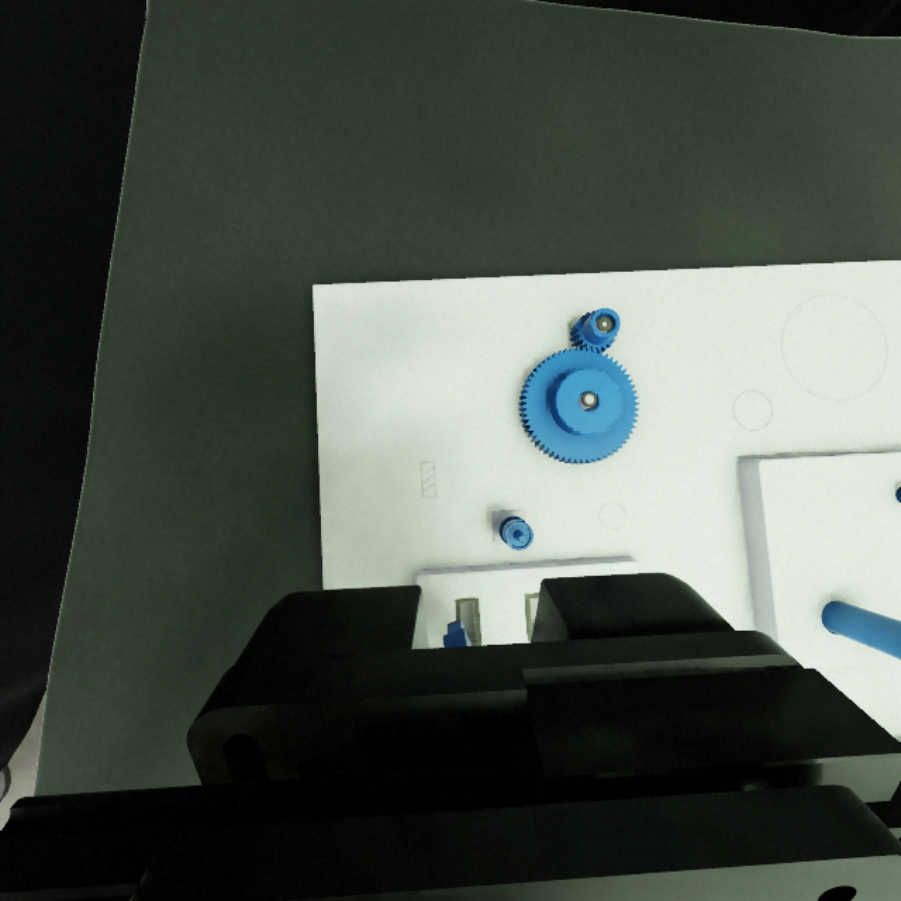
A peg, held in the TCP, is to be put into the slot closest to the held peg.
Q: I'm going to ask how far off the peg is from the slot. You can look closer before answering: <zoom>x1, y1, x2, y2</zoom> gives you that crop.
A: <zoom>400, 560, 550, 710</zoom>
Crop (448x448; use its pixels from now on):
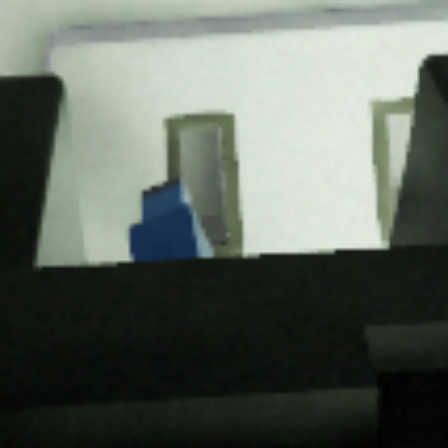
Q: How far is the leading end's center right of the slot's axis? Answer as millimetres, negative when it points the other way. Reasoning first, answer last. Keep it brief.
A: Leading end at [182, 237], slot at [203, 187]
Gap along the axis ≈ 19.9 mm
Pushed straight in, it lands at [176, 180]
Its miss has a component of 26.1 px left
Scale that way ≈ 5.86 px/mm
Offset = 26.1 / 5.86 = 4.5 mm
So: -4.5
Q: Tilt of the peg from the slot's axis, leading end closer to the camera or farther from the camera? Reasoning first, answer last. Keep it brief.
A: Leading end at [182, 237]
10 mm back along its center line: [186, 282]
If it were straight, that would be at [186, 271]
The difference has a component of 10.7 px farther from the camera
At about 7.35 px/mm, that's 10.7 / 7.35 = 1.5 mm
Its tail end leans asin(1.5 / 10) = 9° that way, so its leading end points closer to the camera
So: Closer
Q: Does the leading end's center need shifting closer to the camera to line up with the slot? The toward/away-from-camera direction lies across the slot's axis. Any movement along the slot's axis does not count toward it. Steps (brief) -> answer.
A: Leading end at [182, 237], slot at [203, 187]
Gap along the axis ≈ 19.9 mm
Pushed straight in, it lands at [176, 180]
Its miss has a component of 11.0 px closer to the camera
Scale that way ≈ 6.07 px/mm
Offset = 11.0 / 6.07 = 1.8 mm
So: No
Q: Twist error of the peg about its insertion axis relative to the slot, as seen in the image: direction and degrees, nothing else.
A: counterclockwise 19°
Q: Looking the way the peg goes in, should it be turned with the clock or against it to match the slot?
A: With it
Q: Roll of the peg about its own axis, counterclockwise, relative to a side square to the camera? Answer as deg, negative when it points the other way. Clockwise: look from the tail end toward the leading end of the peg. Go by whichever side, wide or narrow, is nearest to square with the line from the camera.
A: 18
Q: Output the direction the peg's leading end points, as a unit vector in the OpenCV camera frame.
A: [-0.02, -0.09, 1.00]
